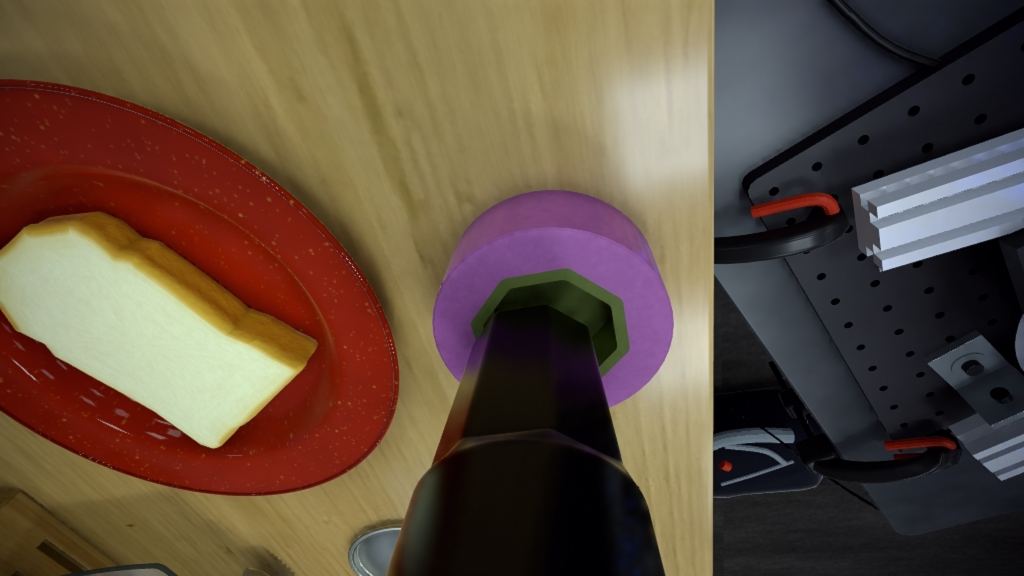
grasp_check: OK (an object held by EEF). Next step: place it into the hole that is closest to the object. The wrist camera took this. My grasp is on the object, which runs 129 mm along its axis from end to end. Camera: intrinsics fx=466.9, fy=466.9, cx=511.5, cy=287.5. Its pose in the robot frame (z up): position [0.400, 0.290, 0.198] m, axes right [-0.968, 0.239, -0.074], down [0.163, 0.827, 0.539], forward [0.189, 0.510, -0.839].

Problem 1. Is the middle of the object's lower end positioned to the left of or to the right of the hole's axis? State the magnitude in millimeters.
left, 6.6 mm
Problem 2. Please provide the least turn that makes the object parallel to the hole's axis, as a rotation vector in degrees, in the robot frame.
[0, 1, 0]
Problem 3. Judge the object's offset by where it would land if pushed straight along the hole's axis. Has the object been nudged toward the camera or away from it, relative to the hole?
Away from it
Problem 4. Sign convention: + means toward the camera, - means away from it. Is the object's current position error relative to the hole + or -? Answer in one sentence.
The error is -.
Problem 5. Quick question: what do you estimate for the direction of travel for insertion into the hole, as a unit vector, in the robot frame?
[0.00, 0.00, -1.00]
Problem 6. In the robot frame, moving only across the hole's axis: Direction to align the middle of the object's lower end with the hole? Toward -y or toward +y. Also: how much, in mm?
-y, 5.3 mm
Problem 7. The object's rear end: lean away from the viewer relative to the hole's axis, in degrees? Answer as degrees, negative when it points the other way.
0
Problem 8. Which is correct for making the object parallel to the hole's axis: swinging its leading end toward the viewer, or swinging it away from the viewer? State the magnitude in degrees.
0 deg
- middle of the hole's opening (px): [550, 336]
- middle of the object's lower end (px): [534, 352]
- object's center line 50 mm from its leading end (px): [531, 447]
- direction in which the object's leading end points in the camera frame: [0.07, -0.54, 0.84]
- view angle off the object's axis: 40 deg
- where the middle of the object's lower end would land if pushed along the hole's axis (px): [534, 348]
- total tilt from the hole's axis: 1 deg
